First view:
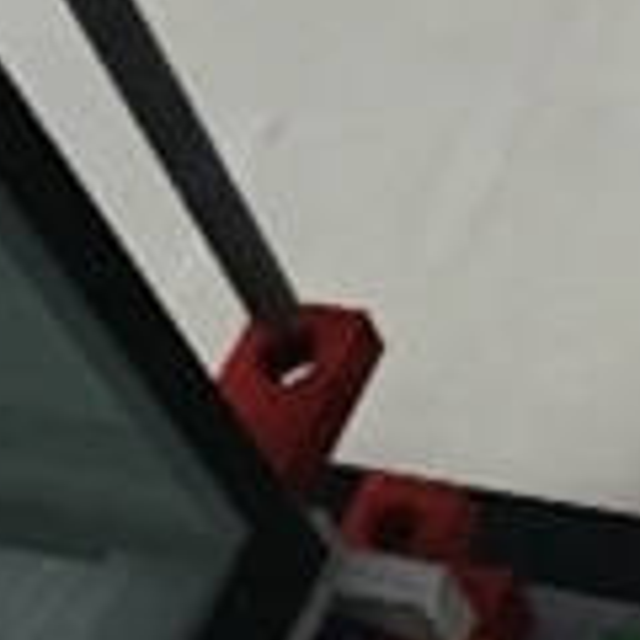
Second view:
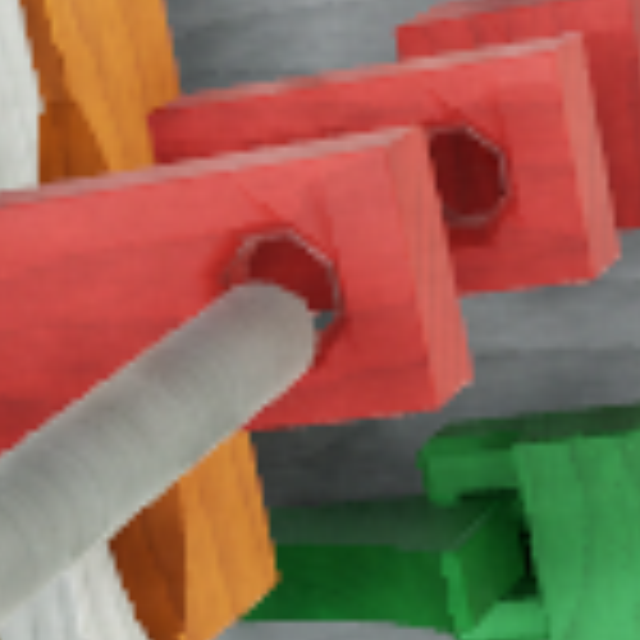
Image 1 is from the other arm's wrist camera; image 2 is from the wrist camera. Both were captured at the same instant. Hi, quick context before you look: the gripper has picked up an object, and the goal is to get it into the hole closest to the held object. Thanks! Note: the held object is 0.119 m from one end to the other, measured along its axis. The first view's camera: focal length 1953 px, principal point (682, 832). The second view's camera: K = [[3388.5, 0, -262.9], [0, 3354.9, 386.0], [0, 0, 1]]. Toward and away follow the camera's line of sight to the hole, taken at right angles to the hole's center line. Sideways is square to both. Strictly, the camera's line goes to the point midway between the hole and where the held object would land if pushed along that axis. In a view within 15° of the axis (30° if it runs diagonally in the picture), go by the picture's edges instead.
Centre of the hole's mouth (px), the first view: (284, 355)
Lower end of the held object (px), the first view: (287, 332)
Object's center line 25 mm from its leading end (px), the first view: (220, 212)
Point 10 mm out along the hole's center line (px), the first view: (257, 311)
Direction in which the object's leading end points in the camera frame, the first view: [0.22, 0.47, 0.86]
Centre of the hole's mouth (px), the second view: (270, 298)
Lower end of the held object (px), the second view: (288, 315)
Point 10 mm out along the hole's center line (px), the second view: (223, 330)
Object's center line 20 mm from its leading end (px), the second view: (195, 387)
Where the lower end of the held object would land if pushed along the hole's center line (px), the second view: (301, 305)
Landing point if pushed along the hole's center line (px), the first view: (295, 345)
